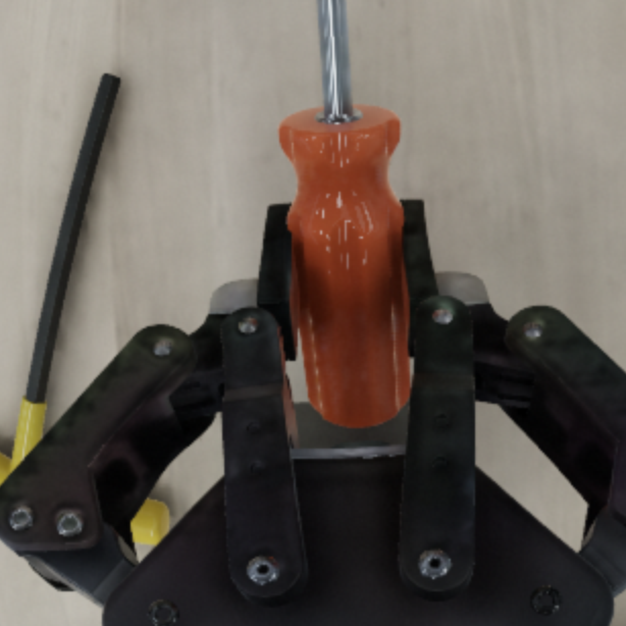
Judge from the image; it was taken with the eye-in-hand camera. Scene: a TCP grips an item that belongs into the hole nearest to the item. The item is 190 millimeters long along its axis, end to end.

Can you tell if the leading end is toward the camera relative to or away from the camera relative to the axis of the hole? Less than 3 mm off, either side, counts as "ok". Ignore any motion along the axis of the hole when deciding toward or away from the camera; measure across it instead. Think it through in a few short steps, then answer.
Leading end at (360, 402), hole at (361, 475)
Gap along the axis ≈ 10.8 mm
Pushed straight in, it lands at (363, 429)
Its miss has a component of 46.0 px away from the camera
Scale that way ≈ 2.3 px/mm
Offset = 46.0 / 2.3 = 20.0 mm
=> Away
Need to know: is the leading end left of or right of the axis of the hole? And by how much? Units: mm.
Right, 2.0 mm
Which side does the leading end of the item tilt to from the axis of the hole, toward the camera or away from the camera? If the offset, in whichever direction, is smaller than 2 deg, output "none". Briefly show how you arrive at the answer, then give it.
Leading end at (360, 402)
50 mm back along its center line: (348, 250)
If it were straight, that would be at (344, 251)
The difference has a component of 0.2 px away from the camera
At about 1.7 px/mm, that's 0.2 / 1.7 = 0.1 mm
Its tail end leans asin(0.1 / 50) = 0° that way
=> none
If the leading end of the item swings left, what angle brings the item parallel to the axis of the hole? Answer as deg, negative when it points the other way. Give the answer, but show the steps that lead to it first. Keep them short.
Leading end at (360, 402)
50 mm back along its center line: (348, 250)
If it were straight, that would be at (344, 251)
The difference has a component of 3.6 px right
At about 3.89 px/mm, that's 3.6 / 3.89 = 0.9 mm
Its tail end leans asin(0.9 / 50) = 1° that way, so its leading end points left
=> -1
